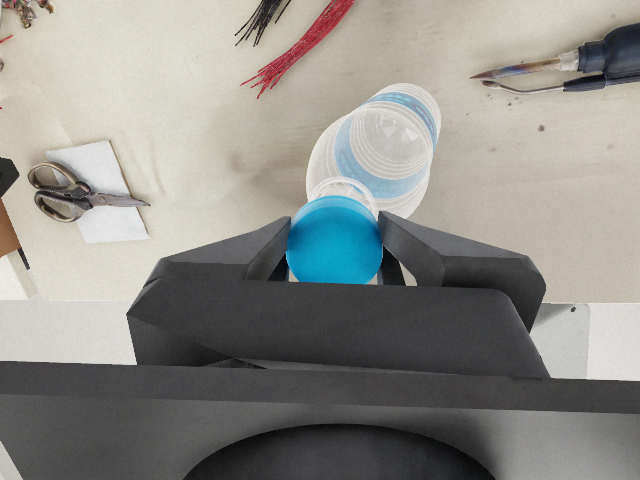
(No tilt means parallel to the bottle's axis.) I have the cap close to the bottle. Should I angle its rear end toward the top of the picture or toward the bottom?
Bottom
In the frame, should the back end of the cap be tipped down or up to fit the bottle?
down
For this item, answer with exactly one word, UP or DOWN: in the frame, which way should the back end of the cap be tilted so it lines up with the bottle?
DOWN
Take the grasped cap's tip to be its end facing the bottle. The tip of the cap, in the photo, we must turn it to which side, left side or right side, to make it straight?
right
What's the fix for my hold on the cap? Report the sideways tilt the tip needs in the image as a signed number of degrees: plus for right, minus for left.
14.7°
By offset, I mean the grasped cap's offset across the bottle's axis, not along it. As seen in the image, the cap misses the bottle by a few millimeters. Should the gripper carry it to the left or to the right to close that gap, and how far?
To the left, 6 mm
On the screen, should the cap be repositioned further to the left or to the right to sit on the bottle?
It should be repositioned further to the left.
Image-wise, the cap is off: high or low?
High
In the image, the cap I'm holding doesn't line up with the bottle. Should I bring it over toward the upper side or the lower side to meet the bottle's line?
lower
